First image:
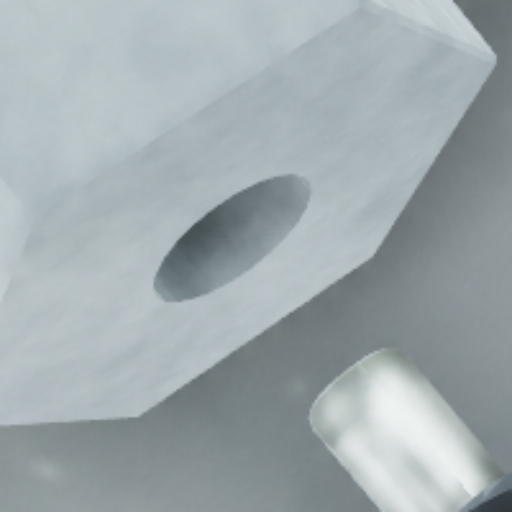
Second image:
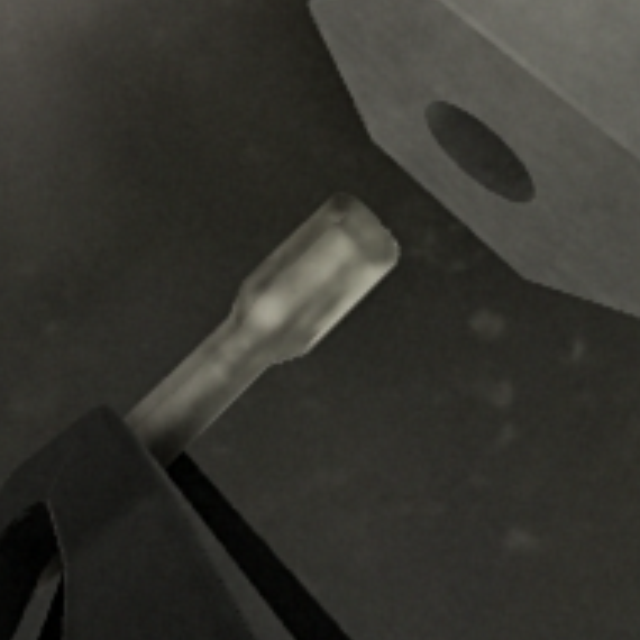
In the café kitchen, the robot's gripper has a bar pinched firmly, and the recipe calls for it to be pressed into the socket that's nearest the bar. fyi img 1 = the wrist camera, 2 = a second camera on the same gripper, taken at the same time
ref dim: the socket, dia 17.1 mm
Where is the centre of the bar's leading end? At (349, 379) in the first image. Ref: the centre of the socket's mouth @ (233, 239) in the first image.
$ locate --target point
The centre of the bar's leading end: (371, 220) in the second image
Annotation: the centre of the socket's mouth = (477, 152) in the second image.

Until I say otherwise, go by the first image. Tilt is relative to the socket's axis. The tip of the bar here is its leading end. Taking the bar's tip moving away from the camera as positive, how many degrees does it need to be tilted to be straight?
4°

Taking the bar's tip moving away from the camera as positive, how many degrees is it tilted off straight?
-4°

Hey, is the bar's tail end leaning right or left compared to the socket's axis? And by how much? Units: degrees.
2° right

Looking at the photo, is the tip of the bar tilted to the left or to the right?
To the left.

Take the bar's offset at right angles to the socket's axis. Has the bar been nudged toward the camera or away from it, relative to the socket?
Away from it

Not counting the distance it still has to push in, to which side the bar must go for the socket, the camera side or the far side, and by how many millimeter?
To the camera side, 5.2 mm.
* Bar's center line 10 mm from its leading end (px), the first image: (419, 463)
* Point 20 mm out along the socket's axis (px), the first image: (371, 413)
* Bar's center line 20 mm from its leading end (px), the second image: (255, 334)
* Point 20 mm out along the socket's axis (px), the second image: (369, 264)
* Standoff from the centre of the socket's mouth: 15.0 mm
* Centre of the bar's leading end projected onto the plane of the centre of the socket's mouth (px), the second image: (449, 141)
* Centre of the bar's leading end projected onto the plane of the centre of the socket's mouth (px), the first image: (249, 253)
